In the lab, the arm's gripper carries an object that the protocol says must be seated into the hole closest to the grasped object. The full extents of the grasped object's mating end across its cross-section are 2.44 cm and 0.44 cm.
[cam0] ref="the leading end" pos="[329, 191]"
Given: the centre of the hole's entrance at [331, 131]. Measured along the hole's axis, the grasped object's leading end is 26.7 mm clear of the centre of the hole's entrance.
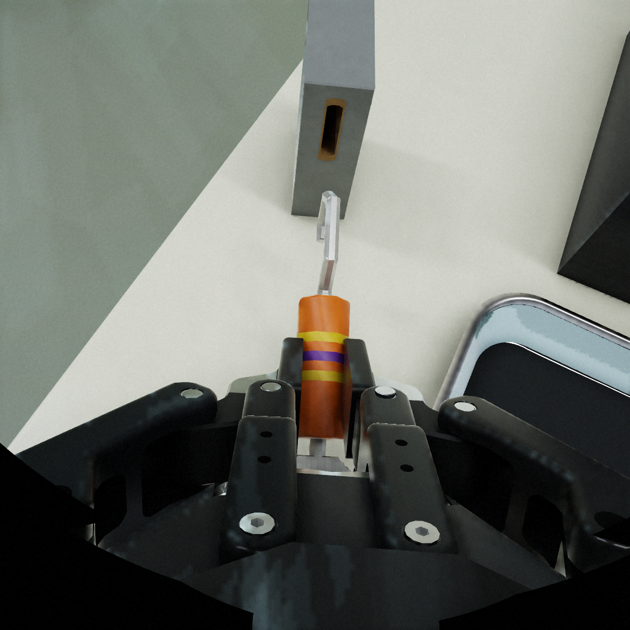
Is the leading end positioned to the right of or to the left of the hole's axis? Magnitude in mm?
0 mm
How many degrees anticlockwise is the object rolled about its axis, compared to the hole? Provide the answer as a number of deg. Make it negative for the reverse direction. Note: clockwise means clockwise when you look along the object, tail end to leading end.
-3
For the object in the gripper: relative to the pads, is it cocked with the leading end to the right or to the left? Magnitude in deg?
0°
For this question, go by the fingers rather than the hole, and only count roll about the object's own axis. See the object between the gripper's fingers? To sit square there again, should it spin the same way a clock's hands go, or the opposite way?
It should spin the opposite way to a clock's hands, by 6°.
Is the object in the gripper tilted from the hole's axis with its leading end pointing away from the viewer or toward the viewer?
Toward
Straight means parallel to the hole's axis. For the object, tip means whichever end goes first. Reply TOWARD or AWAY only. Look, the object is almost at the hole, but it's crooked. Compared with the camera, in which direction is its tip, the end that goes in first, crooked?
TOWARD
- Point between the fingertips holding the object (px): [321, 368]
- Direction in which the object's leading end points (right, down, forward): [0.05, -0.97, 0.24]
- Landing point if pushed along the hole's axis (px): [331, 130]
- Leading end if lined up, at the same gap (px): [329, 191]
